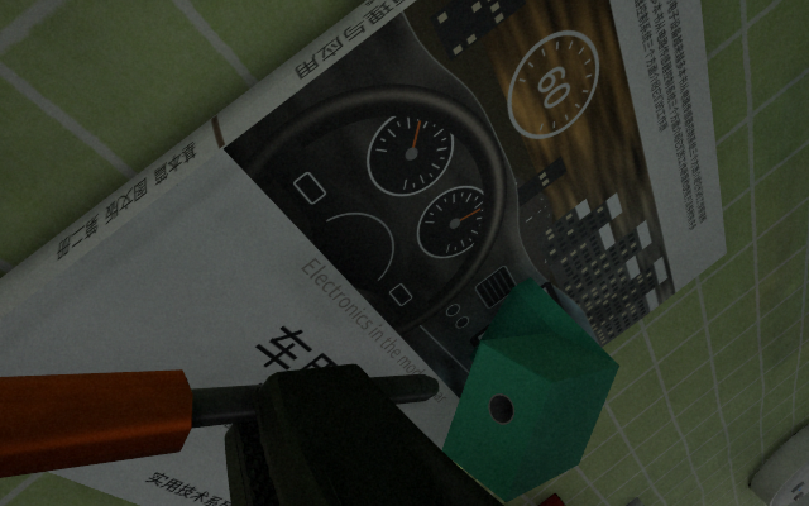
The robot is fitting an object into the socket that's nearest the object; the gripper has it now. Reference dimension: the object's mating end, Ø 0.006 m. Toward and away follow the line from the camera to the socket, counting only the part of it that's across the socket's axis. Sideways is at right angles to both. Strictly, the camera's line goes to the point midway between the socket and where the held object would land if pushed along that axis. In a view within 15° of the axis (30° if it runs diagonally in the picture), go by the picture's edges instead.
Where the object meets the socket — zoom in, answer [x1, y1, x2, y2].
[360, 260, 580, 480]
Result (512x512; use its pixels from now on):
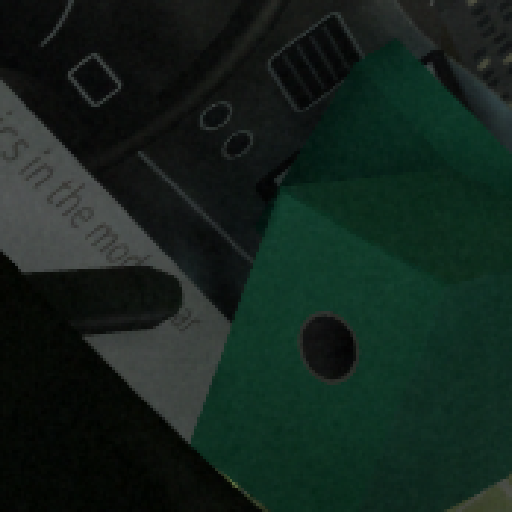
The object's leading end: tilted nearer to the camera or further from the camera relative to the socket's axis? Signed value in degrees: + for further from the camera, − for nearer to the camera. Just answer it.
-2
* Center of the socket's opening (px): (328, 347)
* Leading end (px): (168, 295)
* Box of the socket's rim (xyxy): [302, 315, 355, 379]
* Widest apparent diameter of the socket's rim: 66 px
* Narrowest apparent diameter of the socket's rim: 52 px
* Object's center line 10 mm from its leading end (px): (97, 301)
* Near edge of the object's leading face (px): (186, 290)
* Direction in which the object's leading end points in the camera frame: [0.70, 0.11, 0.71]
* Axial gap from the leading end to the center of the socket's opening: 29.0 mm
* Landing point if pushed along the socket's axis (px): (325, 263)
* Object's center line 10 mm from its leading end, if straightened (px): (101, 308)
